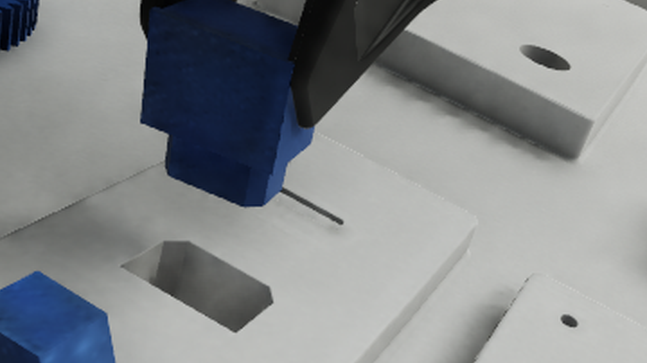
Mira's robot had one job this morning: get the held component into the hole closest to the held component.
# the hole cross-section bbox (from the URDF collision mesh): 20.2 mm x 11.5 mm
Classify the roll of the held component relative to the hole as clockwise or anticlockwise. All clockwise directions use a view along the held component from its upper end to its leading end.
anticlockwise

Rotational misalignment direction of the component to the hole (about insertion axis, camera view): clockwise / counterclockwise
counterclockwise

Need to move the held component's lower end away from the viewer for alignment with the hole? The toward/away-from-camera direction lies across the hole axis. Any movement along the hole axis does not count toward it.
no

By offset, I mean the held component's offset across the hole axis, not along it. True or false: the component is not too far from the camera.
False

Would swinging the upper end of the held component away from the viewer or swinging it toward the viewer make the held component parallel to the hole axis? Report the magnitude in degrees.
away, 0.6°

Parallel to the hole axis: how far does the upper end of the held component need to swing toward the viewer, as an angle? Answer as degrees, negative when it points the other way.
-0.6

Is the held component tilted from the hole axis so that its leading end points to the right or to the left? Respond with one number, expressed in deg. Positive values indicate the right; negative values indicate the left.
3.6

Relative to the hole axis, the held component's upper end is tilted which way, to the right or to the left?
left

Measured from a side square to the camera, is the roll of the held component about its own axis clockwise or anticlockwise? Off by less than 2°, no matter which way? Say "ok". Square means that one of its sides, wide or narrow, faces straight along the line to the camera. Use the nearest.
clockwise
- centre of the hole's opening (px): [203, 280]
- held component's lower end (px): [220, 180]
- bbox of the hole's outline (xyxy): [122, 240, 271, 330]
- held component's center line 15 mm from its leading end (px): [233, 93]
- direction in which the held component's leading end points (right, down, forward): [-0.28, 0.84, 0.47]

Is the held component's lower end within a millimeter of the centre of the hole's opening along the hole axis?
no
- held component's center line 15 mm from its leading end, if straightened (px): [240, 94]
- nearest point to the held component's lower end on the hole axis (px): [218, 217]
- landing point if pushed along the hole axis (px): [205, 241]
